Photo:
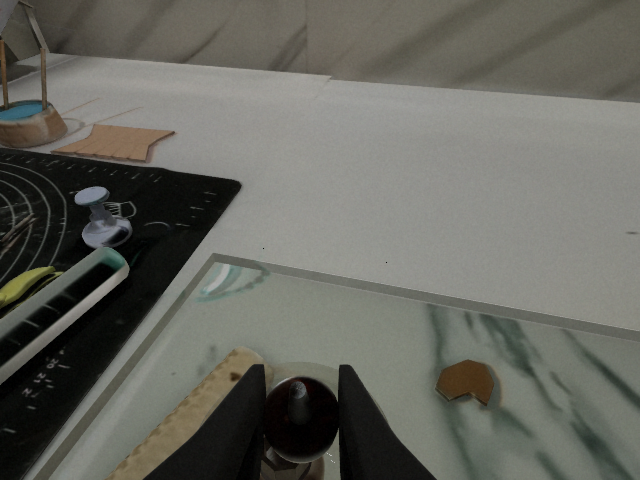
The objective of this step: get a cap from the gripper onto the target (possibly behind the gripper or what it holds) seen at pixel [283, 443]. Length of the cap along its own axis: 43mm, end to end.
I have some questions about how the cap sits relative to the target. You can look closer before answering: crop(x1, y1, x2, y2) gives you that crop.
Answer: crop(170, 210, 440, 480)
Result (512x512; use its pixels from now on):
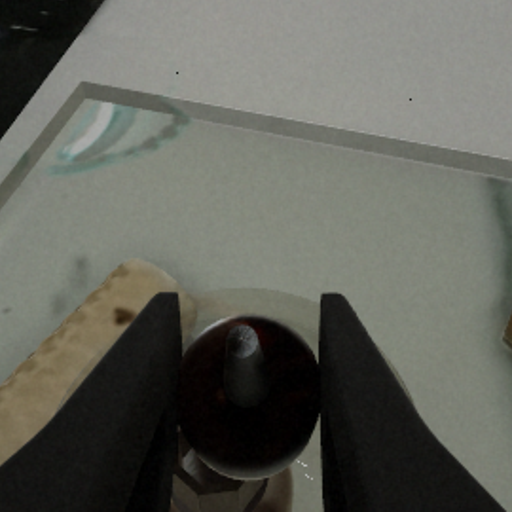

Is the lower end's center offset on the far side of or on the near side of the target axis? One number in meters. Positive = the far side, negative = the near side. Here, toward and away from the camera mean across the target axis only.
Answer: 0.0000

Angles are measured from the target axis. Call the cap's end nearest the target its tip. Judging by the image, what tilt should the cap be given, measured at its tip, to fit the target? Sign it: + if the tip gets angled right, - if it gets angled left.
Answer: -2°

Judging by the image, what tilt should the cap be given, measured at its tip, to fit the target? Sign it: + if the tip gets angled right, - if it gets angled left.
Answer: -2°

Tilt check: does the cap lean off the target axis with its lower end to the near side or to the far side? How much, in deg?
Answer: far side, 17°

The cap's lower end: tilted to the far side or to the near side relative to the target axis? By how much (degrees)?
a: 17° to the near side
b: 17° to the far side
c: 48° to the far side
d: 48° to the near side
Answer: b
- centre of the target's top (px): (215, 443)
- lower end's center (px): (250, 405)
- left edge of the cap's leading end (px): (183, 414)
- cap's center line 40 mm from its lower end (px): (242, 345)
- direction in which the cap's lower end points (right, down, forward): [-0.02, 0.55, 0.83]
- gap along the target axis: 0.0116 m
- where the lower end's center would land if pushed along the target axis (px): (251, 438)
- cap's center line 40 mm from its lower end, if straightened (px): (243, 246)
